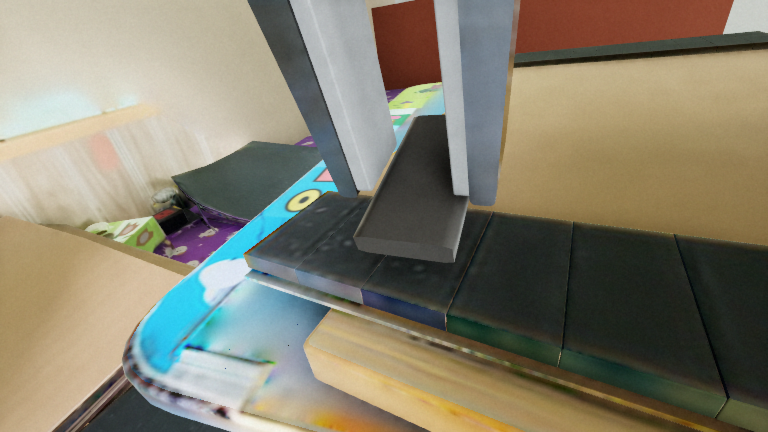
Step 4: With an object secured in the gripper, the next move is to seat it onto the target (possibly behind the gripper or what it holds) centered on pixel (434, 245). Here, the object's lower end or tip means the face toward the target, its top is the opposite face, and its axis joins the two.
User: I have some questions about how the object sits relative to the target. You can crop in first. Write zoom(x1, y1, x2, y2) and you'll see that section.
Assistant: zoom(210, 40, 550, 380)
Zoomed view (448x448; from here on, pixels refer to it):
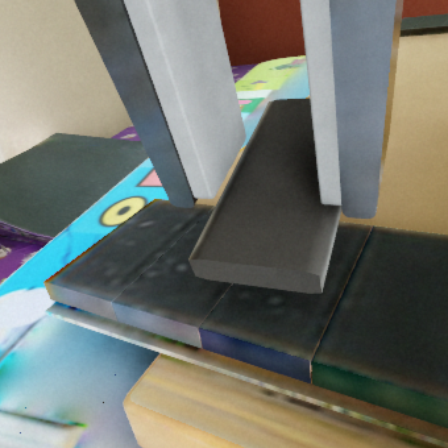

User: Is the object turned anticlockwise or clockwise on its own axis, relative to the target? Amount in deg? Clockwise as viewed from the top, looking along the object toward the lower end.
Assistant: 6 degrees anticlockwise

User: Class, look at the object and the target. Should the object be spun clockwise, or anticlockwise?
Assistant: clockwise

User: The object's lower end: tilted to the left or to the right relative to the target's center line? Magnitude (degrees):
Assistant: 4 degrees right

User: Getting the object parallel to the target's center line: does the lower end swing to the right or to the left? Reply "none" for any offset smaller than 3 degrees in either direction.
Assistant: left

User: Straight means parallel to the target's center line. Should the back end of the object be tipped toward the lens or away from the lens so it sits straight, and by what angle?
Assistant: Away from the lens, 14°

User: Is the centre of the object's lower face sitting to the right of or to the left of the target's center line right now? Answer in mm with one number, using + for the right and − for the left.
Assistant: +0.3

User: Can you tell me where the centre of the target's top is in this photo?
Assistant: (296, 270)

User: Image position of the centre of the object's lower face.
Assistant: (291, 187)

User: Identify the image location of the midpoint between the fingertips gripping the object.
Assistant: (279, 168)

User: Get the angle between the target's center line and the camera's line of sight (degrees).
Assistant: 54

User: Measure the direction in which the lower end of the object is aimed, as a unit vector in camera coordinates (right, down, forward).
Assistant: [0.23, 0.69, 0.68]

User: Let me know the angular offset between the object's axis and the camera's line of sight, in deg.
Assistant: 51

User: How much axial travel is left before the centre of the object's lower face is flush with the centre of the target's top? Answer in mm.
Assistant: 17.3 mm

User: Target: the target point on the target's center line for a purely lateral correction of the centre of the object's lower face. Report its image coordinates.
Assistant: (289, 187)

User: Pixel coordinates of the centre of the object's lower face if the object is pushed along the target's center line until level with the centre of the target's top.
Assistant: (297, 271)
